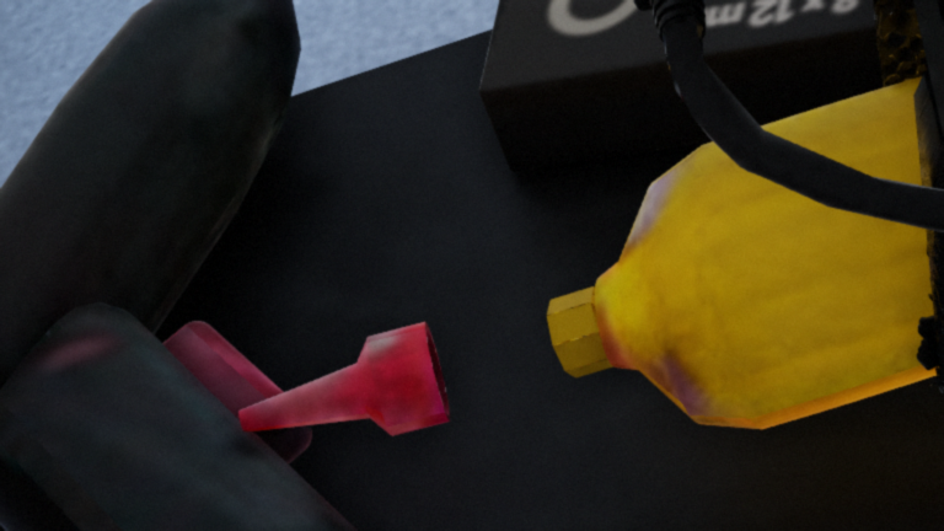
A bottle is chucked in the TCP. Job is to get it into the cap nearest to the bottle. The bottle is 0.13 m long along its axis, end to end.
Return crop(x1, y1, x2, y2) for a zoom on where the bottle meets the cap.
crop(330, 21, 840, 531)
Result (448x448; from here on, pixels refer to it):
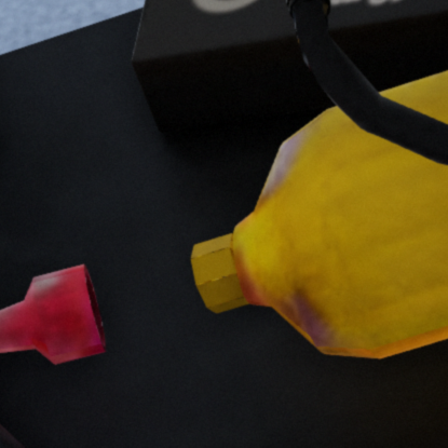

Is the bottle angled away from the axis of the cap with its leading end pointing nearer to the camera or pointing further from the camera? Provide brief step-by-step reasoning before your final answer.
If it were straight, the bottle would be seen about 88° from end-on
It's seen about 73° from end-on
Its rear end leans 88 - 73 = 15° nearer to the camera, so its leading end points further from the camera
=> Further
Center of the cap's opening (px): [94, 308]
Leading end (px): [205, 279]
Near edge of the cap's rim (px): [91, 309]
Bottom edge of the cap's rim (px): [103, 346]
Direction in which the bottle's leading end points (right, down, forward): [-0.90, 0.29, 0.32]
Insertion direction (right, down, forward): [-0.97, 0.22, 0.06]
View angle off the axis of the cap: 85°
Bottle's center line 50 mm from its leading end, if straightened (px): [436, 226]
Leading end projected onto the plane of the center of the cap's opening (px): [92, 304]
